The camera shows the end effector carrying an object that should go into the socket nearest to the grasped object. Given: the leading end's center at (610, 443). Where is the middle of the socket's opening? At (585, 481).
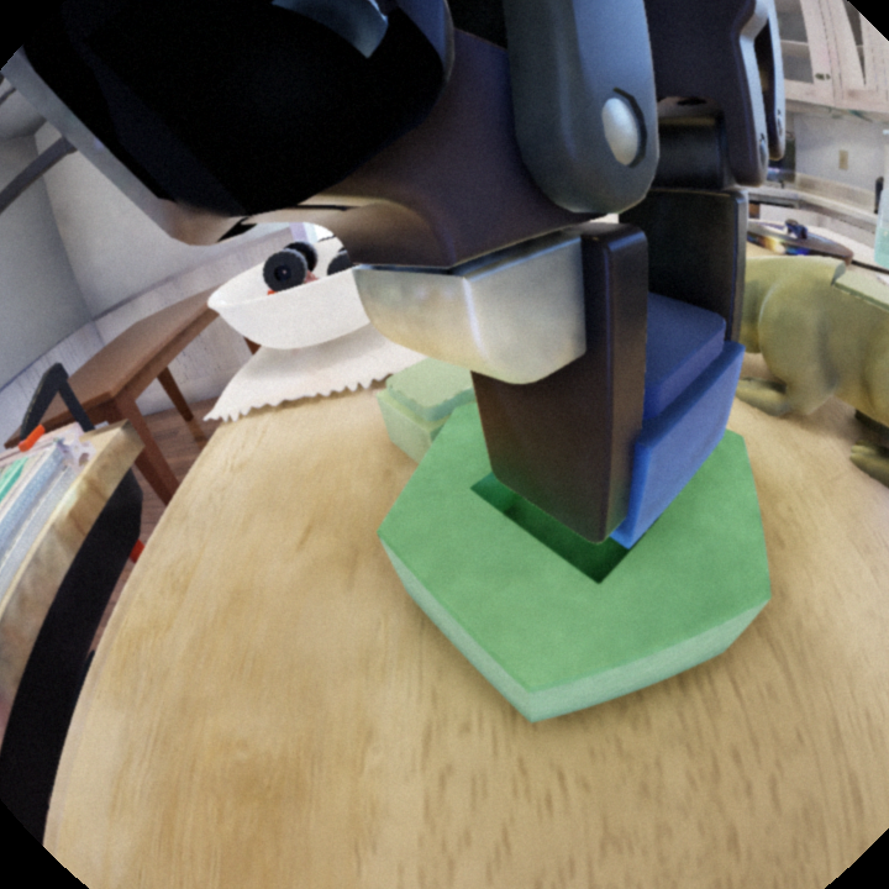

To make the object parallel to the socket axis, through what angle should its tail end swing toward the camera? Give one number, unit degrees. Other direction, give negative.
-2

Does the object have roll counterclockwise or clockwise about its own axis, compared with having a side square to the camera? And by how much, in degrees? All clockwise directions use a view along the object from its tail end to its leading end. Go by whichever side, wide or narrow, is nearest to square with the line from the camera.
Clockwise, 33°

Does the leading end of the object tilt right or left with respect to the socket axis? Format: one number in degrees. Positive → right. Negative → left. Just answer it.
0

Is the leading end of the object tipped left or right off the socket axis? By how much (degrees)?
0°
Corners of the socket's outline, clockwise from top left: (468, 488), (573, 412), (694, 473), (598, 584)
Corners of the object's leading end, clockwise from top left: (485, 449), (594, 375), (723, 437), (628, 550)
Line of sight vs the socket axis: 45°
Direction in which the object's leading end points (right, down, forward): [0.18, 0.76, 0.62]
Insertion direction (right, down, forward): [0.17, 0.78, 0.60]
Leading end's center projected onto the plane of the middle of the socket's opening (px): (605, 485)
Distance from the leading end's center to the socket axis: 4 mm
